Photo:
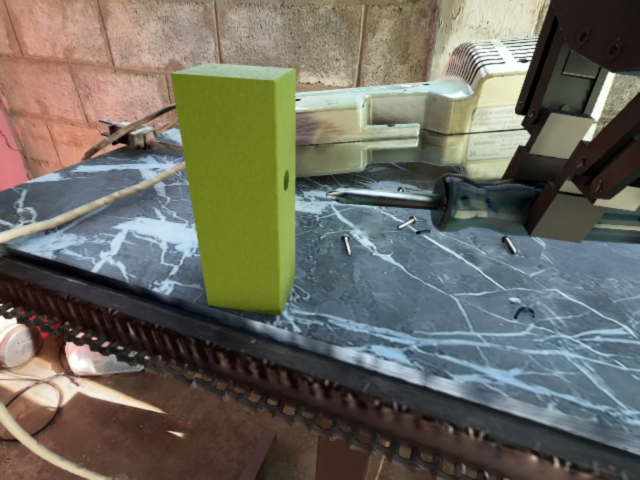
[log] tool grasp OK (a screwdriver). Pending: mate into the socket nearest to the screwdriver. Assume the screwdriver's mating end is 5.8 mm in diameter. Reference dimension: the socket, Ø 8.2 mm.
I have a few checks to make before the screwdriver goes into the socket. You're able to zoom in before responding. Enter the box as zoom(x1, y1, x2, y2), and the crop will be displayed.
zoom(250, 110, 410, 270)
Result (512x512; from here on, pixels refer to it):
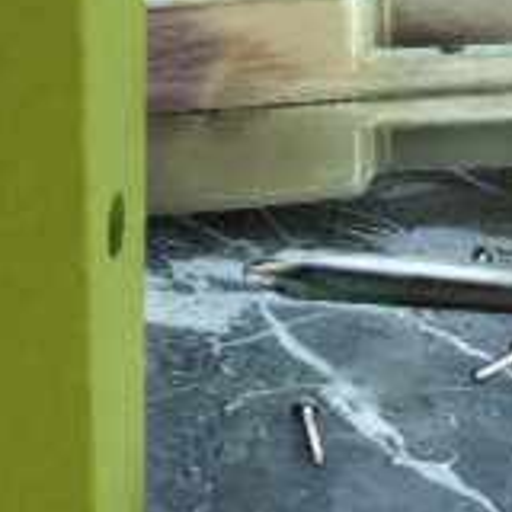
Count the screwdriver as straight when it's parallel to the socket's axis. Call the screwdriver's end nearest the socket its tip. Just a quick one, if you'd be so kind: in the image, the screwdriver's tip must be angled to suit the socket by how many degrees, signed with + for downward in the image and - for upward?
-2°
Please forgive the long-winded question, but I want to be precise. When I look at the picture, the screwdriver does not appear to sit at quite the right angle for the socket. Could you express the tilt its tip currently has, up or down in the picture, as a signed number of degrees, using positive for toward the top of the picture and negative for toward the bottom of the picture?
-2°
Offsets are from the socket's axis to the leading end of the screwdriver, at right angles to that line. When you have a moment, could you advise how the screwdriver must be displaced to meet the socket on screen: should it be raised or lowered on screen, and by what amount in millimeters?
Raised, 3.5 mm
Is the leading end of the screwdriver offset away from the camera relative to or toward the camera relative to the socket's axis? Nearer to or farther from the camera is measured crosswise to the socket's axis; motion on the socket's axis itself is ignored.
Toward
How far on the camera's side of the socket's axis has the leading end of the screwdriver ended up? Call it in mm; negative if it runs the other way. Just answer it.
6.5
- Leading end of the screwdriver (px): (243, 270)
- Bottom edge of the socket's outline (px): (113, 260)
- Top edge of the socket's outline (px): (119, 191)
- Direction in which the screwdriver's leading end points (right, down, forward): [-1.00, -0.07, 0.00]
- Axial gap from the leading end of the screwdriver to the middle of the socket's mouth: 16.6 mm
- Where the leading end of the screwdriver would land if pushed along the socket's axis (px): (100, 255)
